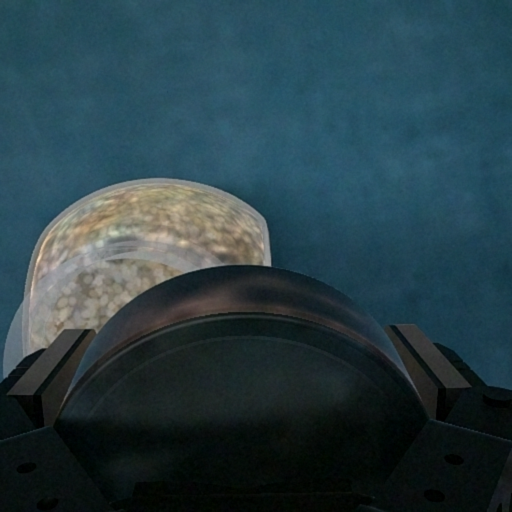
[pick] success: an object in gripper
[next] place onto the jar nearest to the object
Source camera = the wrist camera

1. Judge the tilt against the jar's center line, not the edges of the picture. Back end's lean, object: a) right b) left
a
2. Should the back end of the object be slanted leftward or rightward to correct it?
It should be slanted leftward.
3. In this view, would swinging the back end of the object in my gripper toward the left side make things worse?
No
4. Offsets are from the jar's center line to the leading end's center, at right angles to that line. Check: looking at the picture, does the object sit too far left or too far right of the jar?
Too far right
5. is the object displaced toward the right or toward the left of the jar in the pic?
toward the right
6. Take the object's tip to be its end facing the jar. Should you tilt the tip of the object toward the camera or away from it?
away
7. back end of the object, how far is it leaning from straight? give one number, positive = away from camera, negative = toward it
+12.8°
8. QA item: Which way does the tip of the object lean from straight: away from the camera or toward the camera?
The tip leans 12.8° toward the camera.
